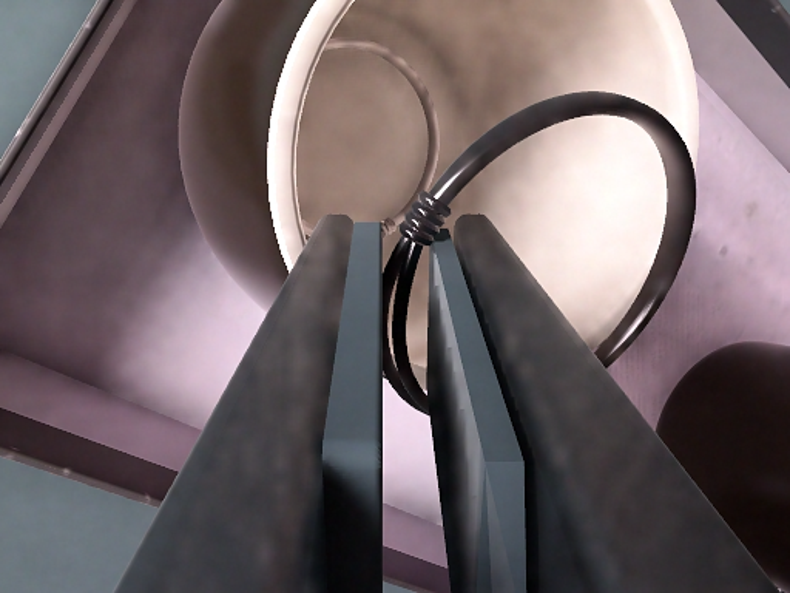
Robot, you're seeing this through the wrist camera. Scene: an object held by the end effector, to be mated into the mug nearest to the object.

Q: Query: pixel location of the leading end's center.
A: x=532, y=274
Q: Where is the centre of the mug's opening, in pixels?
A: x=513, y=170
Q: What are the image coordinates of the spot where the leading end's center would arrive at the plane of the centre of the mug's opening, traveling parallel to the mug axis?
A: x=472, y=249
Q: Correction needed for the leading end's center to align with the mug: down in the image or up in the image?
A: Up
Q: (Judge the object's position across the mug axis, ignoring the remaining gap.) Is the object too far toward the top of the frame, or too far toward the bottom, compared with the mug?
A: Too far toward the bottom
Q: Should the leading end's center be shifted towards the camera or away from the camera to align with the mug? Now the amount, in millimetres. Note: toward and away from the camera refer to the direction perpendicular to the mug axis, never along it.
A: Away, 2.8 mm
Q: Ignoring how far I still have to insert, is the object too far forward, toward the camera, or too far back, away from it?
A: It's too far forward.
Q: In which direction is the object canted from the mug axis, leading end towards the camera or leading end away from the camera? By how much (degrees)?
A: Towards, 11°
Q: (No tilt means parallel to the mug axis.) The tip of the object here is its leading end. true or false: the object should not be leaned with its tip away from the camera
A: false
